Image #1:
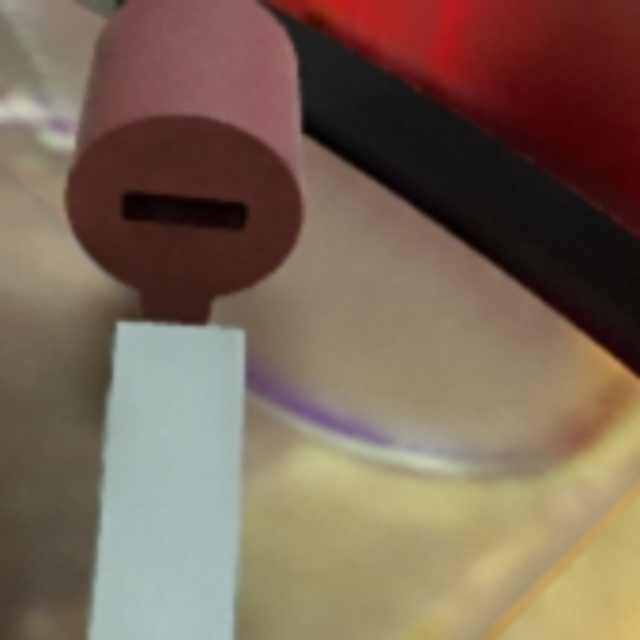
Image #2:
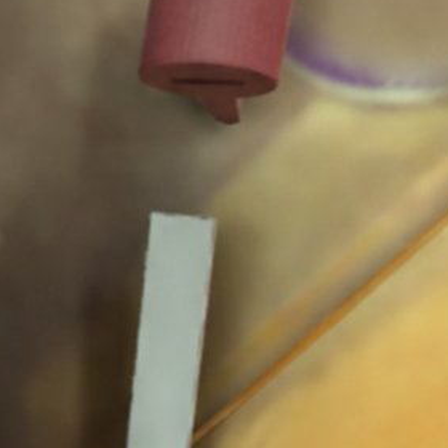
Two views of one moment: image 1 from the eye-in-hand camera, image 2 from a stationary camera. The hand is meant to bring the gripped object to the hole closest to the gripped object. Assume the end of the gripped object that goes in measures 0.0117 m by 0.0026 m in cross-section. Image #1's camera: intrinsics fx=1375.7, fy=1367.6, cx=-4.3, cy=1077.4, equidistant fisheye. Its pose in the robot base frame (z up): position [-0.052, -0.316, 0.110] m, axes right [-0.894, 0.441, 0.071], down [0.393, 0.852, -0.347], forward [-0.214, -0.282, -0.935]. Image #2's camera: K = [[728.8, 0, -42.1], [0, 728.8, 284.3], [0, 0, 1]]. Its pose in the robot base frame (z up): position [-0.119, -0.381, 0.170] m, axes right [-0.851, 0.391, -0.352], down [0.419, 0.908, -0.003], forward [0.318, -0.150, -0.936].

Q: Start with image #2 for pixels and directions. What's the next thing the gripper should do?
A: Swing the gripped object's back end 3° to the left and 9° toward the viewer, pivoting on its leading end. Turn it 2° clockwise, as seen from its back end. Move the gripped object 0.0022 m away from the viewer. Then push it straight in.
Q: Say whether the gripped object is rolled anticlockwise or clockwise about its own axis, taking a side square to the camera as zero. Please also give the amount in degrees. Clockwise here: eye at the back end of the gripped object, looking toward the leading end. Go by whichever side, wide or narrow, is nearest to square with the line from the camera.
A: anticlockwise, 12°
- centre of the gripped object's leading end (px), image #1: x=178, y=331
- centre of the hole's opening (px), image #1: x=184, y=211
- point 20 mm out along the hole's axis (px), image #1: x=175, y=319
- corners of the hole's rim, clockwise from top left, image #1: x=121, y=191, x=248, y=203, x=245, y=232, x=120, y=219
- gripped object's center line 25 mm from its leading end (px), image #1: x=166, y=551
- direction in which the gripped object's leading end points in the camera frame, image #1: [0.10, -0.97, 0.20]
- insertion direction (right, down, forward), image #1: [0.13, -0.93, 0.35]
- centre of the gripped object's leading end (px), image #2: x=183, y=214
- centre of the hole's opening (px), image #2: x=205, y=81
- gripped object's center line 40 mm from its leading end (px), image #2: x=160, y=423
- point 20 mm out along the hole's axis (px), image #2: x=187, y=191
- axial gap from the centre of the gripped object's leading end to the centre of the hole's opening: 0.0246 m
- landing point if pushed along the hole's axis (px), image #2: x=206, y=78
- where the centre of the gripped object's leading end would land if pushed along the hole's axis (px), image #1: x=188, y=194
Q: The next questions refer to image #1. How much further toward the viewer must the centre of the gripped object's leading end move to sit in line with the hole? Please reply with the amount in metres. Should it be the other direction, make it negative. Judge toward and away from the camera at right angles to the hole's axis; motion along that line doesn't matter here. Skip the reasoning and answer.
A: -0.0022
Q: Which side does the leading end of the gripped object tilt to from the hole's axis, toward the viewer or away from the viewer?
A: toward
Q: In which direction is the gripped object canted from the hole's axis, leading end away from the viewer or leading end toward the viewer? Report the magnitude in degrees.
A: toward, 9°
